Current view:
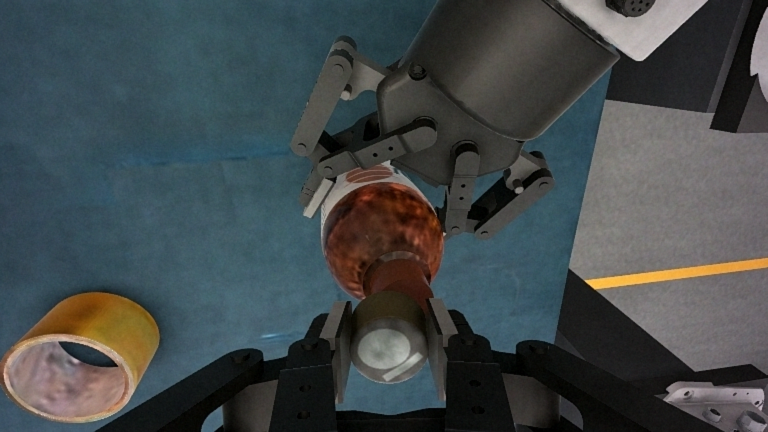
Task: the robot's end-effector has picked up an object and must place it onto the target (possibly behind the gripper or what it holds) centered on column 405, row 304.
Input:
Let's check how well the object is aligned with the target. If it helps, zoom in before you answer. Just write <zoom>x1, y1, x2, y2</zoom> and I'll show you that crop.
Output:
<zoom>280, 260, 450, 430</zoom>
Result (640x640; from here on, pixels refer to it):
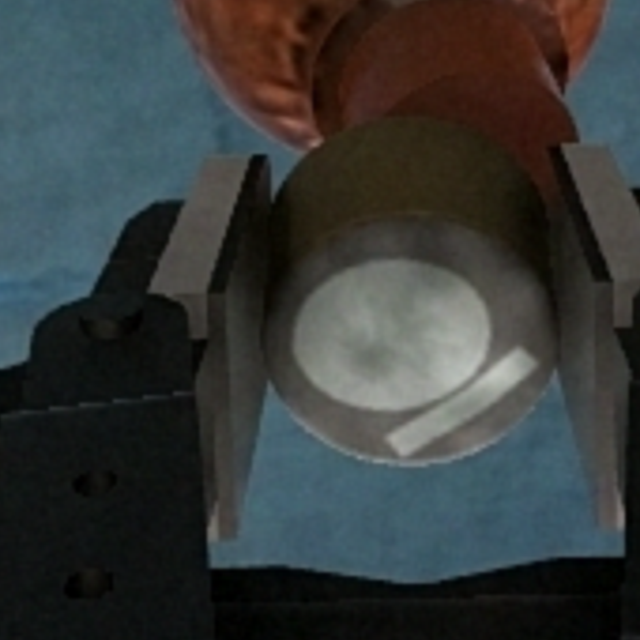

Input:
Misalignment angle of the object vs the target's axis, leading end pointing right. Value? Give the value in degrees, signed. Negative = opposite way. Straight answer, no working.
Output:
7

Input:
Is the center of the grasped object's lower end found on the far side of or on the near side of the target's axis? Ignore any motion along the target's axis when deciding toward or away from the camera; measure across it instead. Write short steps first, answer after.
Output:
Leading end at (407, 240), target at (471, 166)
Gap along the axis ≈ 4.2 mm
Pushed straight on, it lands at (401, 215)
Its miss has a component of 24.4 px to the far side
Scale that way ≈ 7.26 px/mm
Offset = 24.4 / 7.26 = 3.4 mm
=> Far side

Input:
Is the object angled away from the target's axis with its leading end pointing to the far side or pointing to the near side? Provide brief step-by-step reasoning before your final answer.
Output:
Leading end at (407, 240)
10 mm back along its center line: (409, 297)
If it were straight, that would be at (425, 303)
The difference has a component of 9.0 px to the near side
At about 7.62 px/mm, that's 9.0 / 7.62 = 1.2 mm
Its rear end leans asin(1.2 / 10) = 7° that way, so its leading end points to the far side
=> Far side

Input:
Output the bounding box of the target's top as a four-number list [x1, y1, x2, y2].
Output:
[358, 69, 580, 259]

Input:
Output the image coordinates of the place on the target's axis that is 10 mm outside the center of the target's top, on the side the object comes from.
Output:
(492, 224)

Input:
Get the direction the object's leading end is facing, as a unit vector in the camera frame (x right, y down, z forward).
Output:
[-0.01, -0.31, 0.95]
